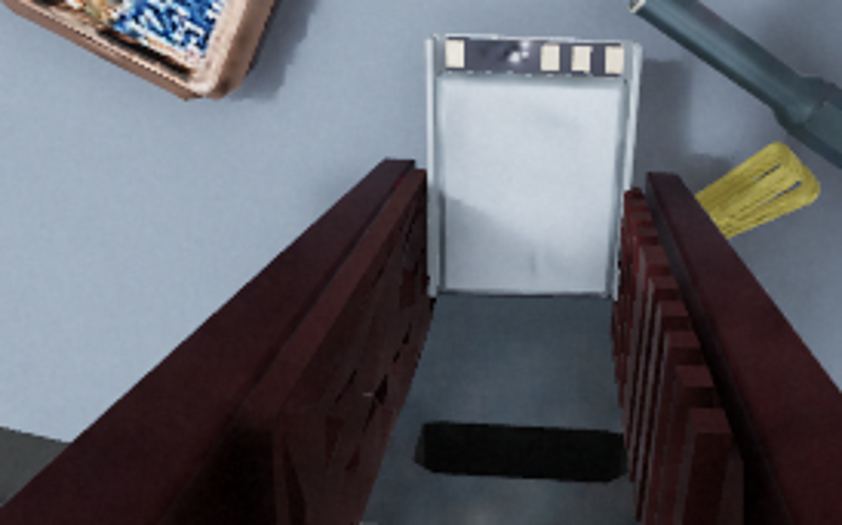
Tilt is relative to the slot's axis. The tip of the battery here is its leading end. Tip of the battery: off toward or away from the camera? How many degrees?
Toward, 9°
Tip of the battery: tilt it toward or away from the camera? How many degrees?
Away, 9°
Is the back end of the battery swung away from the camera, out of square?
Yes
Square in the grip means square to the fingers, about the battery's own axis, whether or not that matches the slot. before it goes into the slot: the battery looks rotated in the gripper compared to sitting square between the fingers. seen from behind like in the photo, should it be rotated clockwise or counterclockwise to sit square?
clockwise
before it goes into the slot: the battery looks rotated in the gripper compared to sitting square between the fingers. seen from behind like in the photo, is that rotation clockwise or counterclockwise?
counterclockwise
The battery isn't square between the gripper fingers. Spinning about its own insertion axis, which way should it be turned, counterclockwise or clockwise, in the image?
clockwise
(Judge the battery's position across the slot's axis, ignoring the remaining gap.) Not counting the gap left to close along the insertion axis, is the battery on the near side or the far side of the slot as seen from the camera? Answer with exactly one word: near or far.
far
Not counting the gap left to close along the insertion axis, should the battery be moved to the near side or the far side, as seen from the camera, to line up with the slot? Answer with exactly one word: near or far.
near
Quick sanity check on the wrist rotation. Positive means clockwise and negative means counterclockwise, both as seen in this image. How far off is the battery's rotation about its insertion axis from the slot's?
-3°
